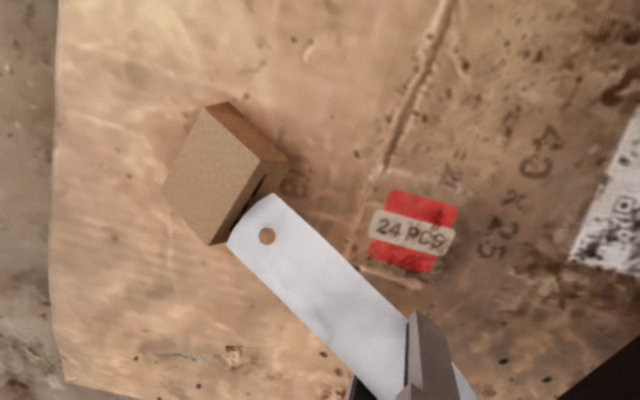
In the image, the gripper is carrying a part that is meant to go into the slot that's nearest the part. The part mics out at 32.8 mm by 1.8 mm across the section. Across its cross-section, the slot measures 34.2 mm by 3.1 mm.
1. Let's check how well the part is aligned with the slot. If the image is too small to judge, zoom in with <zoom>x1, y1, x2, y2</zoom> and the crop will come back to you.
<zoom>130, 40, 490, 400</zoom>
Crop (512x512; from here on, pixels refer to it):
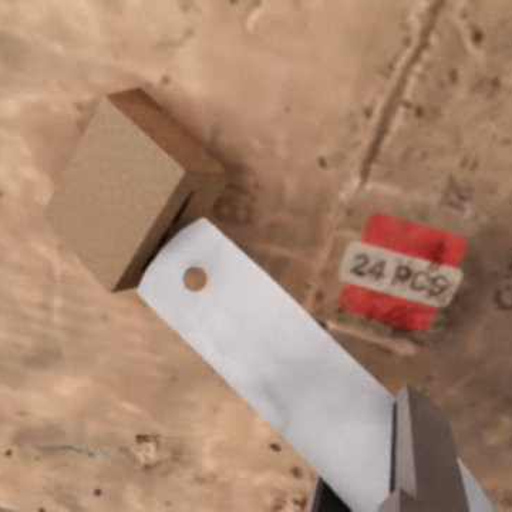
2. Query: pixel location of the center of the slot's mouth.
(167, 232)
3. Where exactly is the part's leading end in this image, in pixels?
(165, 247)
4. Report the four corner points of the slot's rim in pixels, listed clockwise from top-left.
(190, 190), (196, 191), (146, 270), (140, 271)
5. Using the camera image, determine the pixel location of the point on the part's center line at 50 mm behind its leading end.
(276, 356)
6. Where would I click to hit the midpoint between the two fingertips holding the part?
(375, 452)
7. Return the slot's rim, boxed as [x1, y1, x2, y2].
[140, 190, 196, 271]
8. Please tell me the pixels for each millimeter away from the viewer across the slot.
1.4
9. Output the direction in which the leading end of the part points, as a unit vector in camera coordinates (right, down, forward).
[-0.72, -0.65, 0.24]
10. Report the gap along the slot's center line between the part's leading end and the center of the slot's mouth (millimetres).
3.2 mm
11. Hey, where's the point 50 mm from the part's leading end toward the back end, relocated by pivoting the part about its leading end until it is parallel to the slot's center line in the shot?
(273, 357)
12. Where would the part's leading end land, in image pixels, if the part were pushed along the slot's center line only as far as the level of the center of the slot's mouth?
(159, 240)
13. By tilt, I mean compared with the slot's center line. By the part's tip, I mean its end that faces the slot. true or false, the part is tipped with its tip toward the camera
true
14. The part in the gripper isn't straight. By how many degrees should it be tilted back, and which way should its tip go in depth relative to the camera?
5°, tip away from the camera
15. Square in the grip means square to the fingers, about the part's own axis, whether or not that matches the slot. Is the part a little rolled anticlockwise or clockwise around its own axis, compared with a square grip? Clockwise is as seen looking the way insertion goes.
Clockwise
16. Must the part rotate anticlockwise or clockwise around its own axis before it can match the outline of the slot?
Anticlockwise
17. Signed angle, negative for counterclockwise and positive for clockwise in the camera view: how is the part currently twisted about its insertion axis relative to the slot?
21°
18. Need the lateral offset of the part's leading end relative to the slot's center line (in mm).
3.9 mm
